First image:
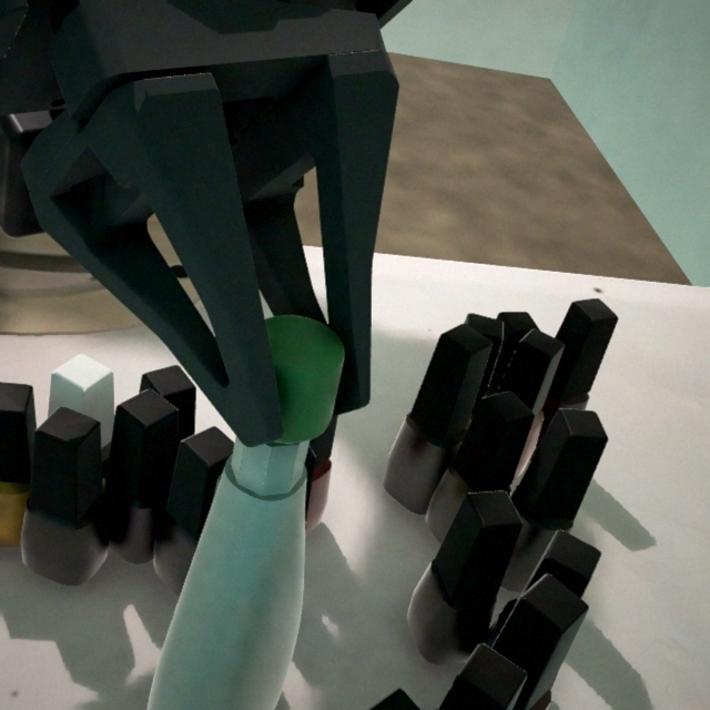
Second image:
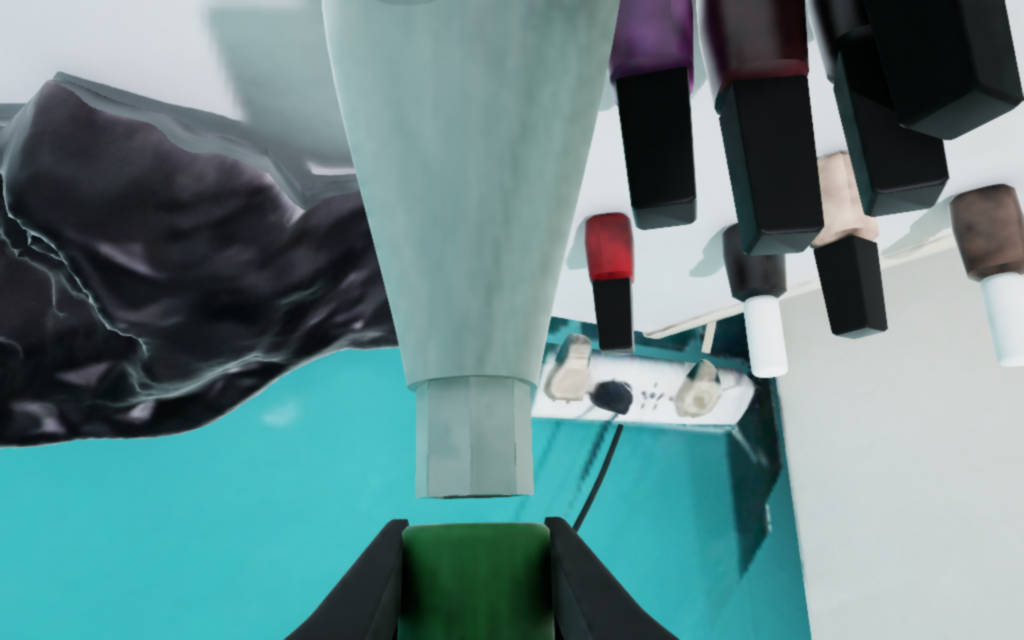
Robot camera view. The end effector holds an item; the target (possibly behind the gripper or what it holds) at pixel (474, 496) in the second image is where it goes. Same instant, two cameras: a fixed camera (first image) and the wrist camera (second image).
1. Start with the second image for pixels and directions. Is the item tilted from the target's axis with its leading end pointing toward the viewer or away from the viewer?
Away
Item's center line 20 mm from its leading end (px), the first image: (294, 347)
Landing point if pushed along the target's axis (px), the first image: (280, 426)
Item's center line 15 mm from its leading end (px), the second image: (476, 630)
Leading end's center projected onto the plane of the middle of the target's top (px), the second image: (475, 497)
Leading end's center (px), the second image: (476, 524)
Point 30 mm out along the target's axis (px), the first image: (295, 323)
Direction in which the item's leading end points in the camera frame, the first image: [-0.17, 0.79, 0.59]
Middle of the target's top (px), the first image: (275, 421)
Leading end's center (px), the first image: (283, 414)
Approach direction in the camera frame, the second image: [-0.03, -0.96, 0.28]
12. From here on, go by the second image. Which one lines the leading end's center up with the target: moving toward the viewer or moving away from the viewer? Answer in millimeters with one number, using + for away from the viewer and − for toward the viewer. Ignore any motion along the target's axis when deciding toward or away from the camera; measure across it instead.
-1.9
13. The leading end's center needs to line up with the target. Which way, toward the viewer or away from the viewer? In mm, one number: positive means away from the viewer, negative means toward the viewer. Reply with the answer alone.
-1.9
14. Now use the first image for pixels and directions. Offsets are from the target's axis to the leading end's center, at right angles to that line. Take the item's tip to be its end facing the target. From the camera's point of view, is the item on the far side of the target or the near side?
The near side
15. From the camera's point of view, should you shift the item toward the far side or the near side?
The far side
